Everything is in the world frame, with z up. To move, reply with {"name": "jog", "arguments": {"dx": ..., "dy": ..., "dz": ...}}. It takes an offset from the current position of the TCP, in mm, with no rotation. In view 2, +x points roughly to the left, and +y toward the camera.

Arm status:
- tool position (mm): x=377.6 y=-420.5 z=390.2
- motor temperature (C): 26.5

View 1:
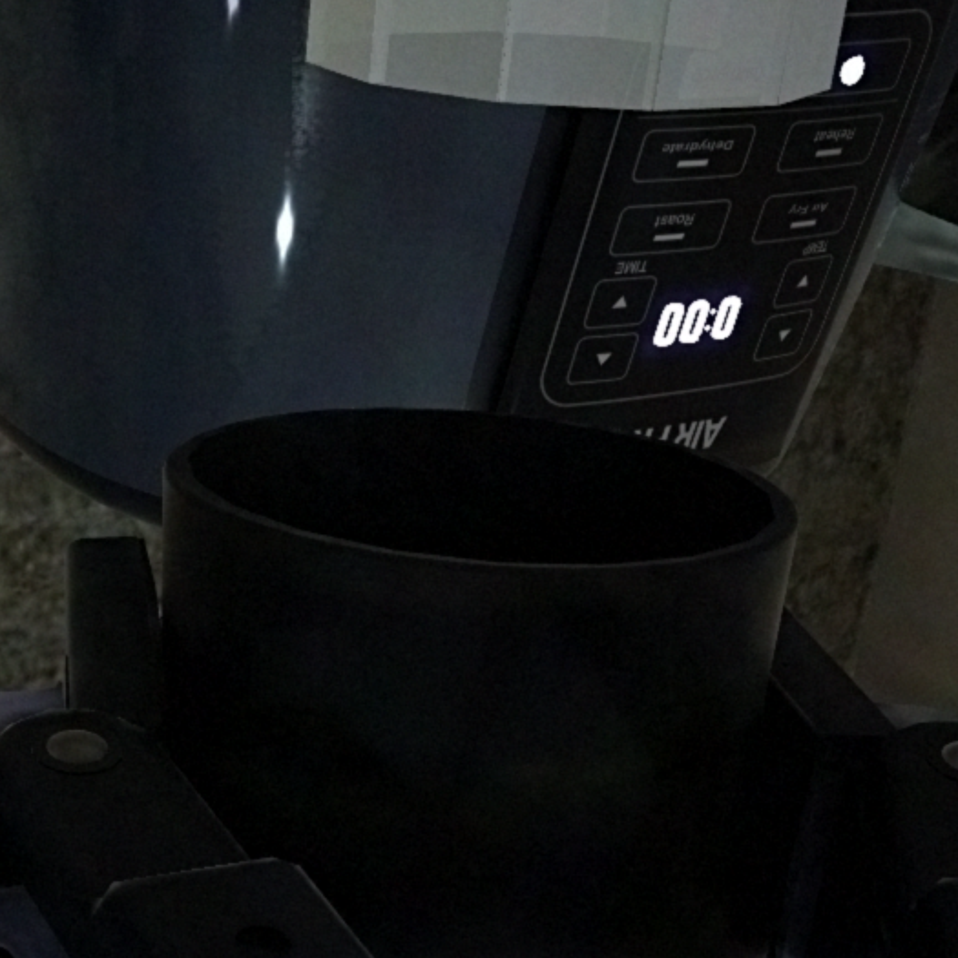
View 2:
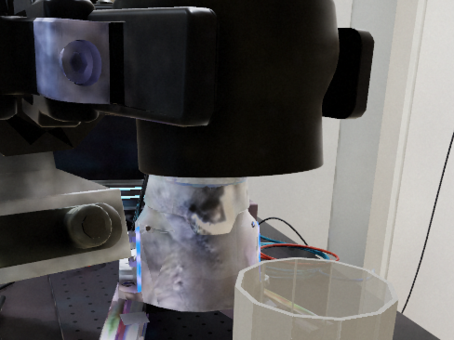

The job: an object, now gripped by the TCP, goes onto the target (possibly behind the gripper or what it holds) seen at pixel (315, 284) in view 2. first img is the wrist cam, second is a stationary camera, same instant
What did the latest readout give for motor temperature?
26.5 C

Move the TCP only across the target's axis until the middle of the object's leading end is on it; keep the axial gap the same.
{"name": "jog", "arguments": {"dx": -21.7, "dy": 13.1, "dz": 0.0}}

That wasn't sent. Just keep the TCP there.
{"name": "jog", "arguments": {"dx": 0.0, "dy": 0.0, "dz": 0.0}}
